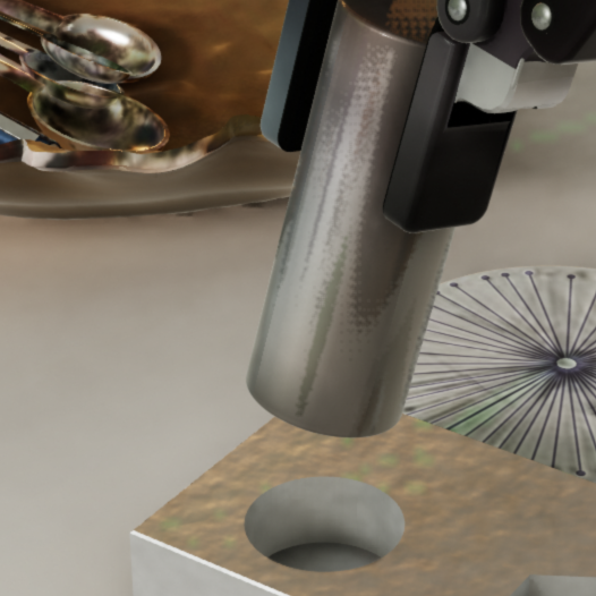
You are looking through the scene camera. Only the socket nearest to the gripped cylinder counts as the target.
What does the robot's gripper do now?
Swing the gripped cylinder's top 13 deg left and 4 deg closer to the camera, pivoting on its bottom. Then slide it straight in.
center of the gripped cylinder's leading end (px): (323, 396)
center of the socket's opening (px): (324, 522)
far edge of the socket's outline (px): (324, 476)
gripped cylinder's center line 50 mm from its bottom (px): (383, 170)
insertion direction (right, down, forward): [-0.01, 0.84, 0.55]
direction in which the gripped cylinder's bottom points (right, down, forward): [-0.24, 0.85, 0.47]
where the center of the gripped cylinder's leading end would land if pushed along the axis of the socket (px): (323, 522)
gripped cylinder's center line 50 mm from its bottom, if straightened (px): (324, 172)
